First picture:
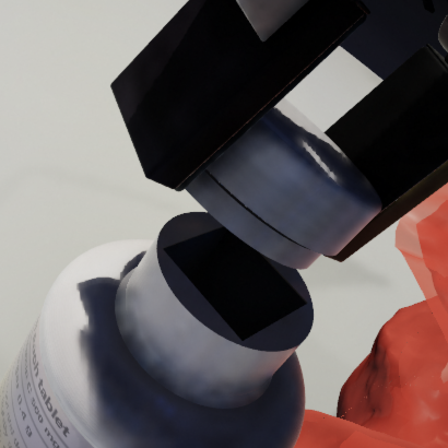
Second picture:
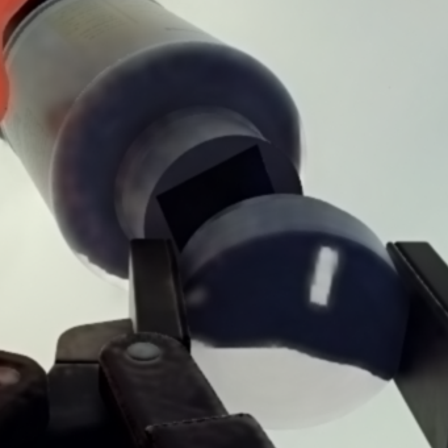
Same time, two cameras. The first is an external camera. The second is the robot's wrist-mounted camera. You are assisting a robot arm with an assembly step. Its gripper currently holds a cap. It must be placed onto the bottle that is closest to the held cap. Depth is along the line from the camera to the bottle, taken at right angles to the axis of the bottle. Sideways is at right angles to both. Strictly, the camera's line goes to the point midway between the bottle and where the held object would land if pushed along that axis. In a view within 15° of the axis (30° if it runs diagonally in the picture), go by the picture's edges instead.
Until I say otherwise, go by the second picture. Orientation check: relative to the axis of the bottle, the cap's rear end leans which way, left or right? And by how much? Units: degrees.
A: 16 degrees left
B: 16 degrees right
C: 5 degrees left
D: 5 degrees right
A
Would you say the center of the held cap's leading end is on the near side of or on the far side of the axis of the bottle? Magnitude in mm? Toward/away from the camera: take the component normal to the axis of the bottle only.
9 mm to the far side
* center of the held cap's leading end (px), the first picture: [232, 191]
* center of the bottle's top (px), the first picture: [237, 276]
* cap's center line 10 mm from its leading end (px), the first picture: [271, 149]
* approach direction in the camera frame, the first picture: [-0.45, 0.71, 0.54]
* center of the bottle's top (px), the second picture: [225, 216]
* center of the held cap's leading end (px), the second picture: [275, 283]
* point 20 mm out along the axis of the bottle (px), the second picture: [272, 263]
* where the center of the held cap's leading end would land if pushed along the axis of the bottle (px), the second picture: [246, 254]
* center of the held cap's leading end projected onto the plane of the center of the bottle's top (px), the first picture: [199, 240]
